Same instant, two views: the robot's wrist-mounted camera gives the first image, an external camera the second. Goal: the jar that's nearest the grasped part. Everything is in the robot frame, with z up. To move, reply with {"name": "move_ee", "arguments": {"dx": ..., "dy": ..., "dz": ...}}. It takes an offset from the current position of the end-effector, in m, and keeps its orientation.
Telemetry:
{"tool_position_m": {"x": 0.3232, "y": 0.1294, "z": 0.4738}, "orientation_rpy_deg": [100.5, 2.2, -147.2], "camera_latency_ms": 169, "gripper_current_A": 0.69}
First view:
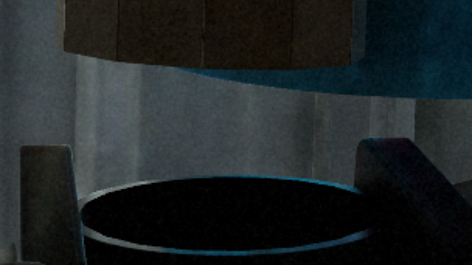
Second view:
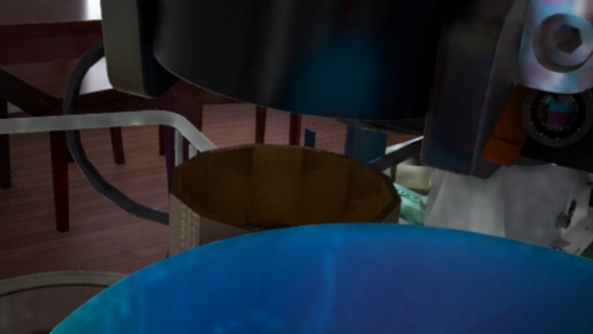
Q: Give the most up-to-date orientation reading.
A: [100.5, 2.2, -147.2]
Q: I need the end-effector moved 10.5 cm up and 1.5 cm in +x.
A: {"name": "move_ee", "arguments": {"dx": 0.0150, "dy": 0.0000, "dz": 0.1050}}
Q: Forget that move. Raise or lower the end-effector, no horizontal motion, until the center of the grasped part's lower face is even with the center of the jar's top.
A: {"name": "move_ee", "arguments": {"dx": 0.0000, "dy": 0.0000, "dz": -0.0221}}
